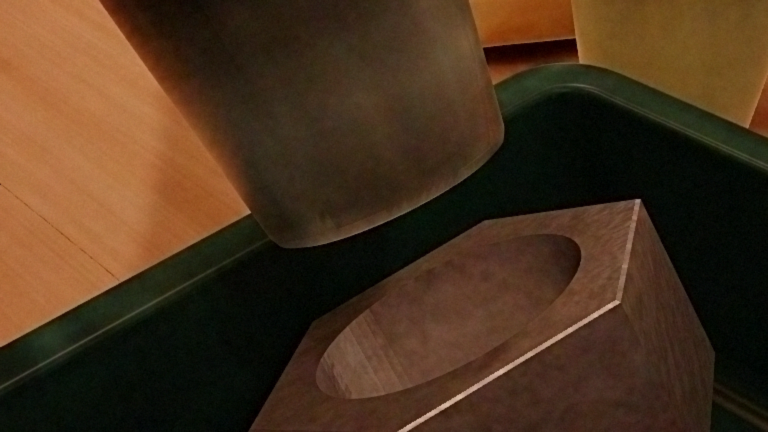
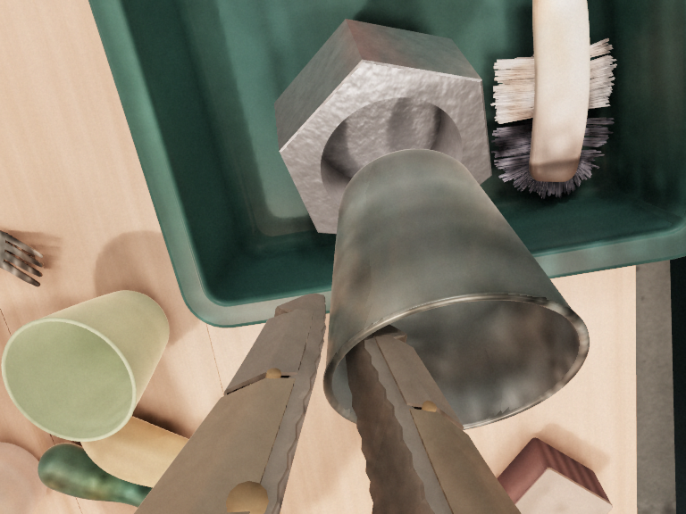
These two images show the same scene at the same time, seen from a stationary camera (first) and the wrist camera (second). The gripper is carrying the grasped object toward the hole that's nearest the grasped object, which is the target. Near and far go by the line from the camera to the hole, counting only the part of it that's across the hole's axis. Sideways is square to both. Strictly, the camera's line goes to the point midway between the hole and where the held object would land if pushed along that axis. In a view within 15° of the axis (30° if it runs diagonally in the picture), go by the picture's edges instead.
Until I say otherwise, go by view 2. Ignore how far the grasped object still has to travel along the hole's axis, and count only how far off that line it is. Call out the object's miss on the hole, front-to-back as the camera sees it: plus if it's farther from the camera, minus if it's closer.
-3.1 mm
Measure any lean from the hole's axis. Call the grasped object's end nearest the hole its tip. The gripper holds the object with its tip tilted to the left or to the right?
The tip is tilted to the right.
